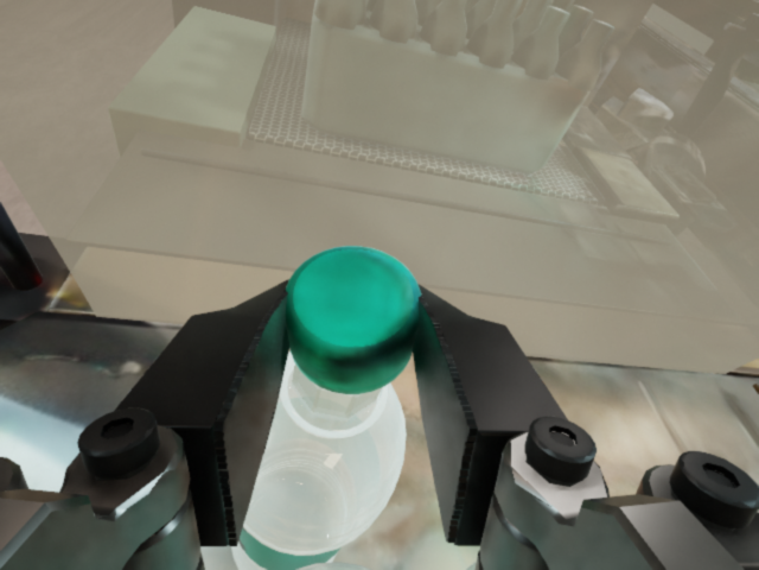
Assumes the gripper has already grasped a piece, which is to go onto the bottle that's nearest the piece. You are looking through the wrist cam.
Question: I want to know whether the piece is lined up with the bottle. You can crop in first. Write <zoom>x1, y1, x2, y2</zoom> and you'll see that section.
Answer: <zoom>290, 220, 500, 430</zoom>
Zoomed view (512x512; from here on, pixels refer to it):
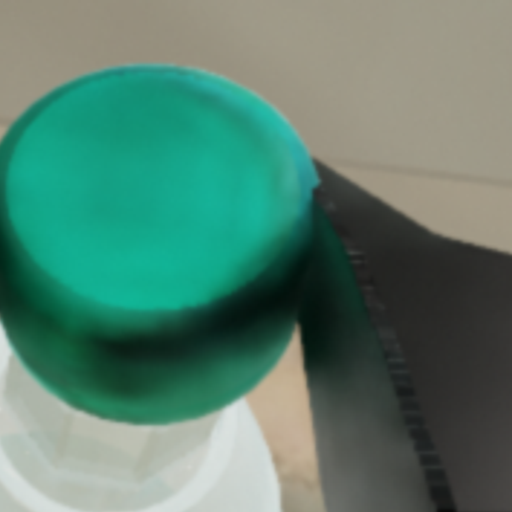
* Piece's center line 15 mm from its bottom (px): (154, 198)
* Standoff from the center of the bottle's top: 7.9 mm
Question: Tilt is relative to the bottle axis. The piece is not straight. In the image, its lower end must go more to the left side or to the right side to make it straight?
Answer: left
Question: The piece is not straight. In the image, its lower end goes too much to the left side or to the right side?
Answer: right
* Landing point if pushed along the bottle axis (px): (136, 323)
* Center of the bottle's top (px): (133, 324)
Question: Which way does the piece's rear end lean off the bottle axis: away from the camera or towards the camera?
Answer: Towards
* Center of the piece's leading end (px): (150, 282)
